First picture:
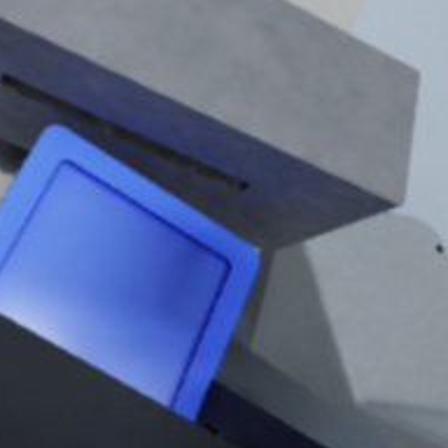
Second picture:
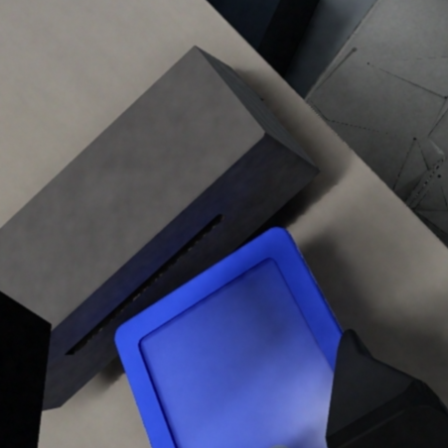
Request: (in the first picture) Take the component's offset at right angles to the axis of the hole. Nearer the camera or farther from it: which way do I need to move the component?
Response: Nearer the camera.
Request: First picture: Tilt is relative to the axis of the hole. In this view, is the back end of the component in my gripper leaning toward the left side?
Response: Yes
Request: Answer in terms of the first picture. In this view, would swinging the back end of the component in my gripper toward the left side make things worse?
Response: Yes
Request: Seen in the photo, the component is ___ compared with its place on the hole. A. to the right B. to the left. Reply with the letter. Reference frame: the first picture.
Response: A
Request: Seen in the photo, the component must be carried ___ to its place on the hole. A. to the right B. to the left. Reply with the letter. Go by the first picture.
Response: B
